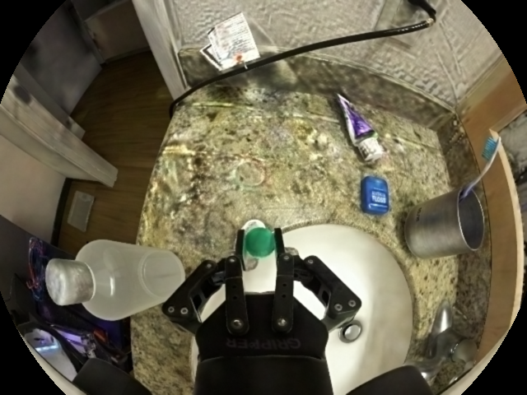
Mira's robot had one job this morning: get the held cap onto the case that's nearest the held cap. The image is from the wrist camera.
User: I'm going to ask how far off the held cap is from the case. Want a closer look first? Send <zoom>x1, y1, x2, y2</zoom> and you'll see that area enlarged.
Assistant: <zoom>190, 200, 290, 300</zoom>
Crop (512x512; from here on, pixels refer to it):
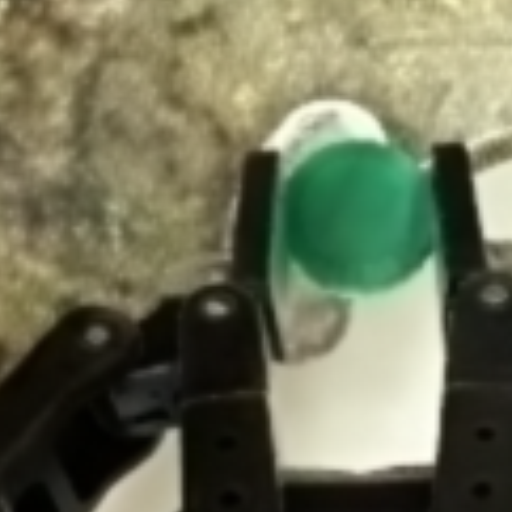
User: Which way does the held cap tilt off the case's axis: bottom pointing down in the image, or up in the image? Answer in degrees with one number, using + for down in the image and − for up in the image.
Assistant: 8
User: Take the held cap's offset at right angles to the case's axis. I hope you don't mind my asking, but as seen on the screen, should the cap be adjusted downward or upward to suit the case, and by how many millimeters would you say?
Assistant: Upward, 15.3 mm
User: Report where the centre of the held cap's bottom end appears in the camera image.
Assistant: (358, 221)
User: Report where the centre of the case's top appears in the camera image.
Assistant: (330, 159)
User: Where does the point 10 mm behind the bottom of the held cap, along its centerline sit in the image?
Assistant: (358, 211)
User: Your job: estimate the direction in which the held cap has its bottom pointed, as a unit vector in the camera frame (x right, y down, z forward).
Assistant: [-0.01, 0.43, 0.90]
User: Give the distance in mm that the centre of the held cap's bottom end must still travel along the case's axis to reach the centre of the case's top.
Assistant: Hard to tell when looking along the axis: about 17 to 40 mm. A side view would help.
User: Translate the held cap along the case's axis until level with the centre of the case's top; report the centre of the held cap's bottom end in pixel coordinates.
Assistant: (357, 227)
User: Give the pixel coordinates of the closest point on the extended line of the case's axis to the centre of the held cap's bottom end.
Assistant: (327, 146)
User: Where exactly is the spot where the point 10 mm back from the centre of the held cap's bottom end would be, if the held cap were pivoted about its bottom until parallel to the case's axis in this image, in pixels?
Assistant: (358, 218)
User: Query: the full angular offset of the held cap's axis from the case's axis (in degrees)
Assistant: 8 deg
